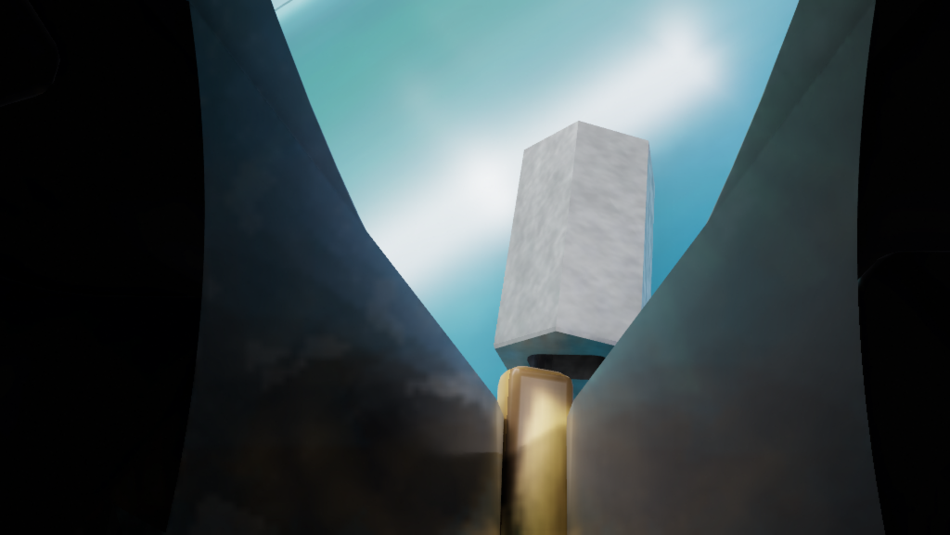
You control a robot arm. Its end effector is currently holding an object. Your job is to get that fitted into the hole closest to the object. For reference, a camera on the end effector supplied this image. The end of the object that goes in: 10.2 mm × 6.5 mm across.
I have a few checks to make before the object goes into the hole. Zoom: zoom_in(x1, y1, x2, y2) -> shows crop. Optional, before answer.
zoom_in(390, 225, 700, 535)
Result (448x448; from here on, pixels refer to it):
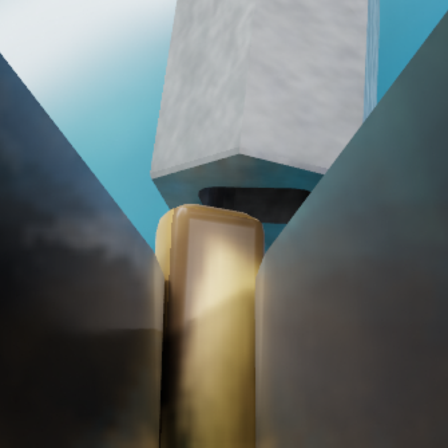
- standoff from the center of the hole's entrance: 3.3 mm
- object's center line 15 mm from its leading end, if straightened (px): (192, 364)
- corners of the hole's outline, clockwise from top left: (192, 186), (317, 188), (329, 225), (211, 221)

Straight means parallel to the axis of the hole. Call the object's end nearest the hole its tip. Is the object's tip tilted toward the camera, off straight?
Yes.
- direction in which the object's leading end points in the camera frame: [0.07, -0.88, 0.46]
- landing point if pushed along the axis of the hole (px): (214, 184)

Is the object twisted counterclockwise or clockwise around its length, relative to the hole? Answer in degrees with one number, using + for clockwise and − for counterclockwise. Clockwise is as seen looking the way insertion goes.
35

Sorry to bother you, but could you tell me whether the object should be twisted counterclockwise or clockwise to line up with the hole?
Counterclockwise

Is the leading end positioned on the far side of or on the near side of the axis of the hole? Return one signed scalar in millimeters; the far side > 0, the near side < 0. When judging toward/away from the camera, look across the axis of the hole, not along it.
-3.9

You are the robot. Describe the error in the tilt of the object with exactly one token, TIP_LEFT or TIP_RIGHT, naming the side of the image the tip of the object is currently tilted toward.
TIP_LEFT
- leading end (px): (210, 215)

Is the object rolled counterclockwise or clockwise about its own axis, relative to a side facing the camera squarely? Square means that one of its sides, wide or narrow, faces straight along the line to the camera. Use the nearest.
clockwise
